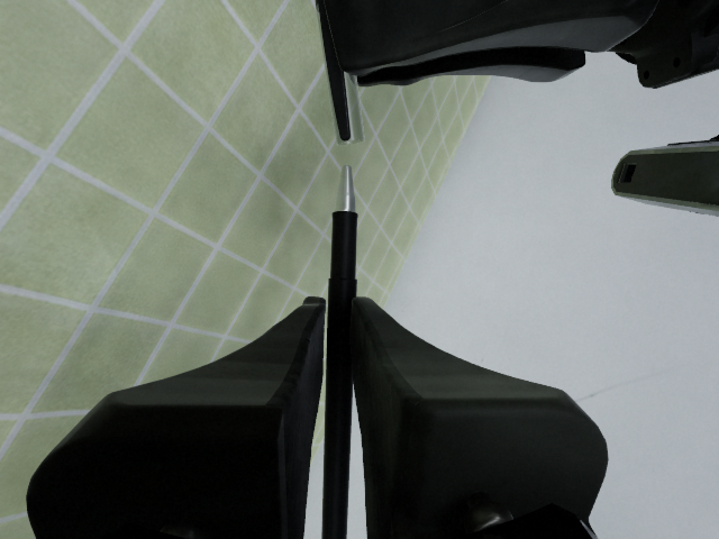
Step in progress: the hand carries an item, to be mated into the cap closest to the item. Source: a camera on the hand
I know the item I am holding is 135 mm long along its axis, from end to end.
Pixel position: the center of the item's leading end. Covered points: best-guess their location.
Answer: (346, 166)
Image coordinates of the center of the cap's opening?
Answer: (350, 142)
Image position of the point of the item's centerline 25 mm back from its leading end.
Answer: (344, 242)
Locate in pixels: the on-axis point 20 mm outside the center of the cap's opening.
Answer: (359, 202)
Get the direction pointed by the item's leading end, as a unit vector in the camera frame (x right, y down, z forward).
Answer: [0.03, -1.00, 0.01]
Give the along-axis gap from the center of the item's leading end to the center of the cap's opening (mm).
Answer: 8
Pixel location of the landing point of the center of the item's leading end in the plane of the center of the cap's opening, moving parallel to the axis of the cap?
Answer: (342, 141)
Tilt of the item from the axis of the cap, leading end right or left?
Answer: Right
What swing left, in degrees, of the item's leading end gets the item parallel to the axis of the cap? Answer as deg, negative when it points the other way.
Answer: 10
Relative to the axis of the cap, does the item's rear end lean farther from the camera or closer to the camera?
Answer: Closer
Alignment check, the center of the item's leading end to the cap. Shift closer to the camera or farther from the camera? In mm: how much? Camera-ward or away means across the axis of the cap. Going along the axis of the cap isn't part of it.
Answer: Can't tell exactly from this view: probably between 7 mm closer and 8 mm farther. I'd look again from closer, or from another side.
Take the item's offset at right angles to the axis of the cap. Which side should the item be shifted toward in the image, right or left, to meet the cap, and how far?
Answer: Right, 2 mm
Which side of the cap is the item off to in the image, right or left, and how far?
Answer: Left, 2 mm
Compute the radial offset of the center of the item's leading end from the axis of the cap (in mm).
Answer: 6
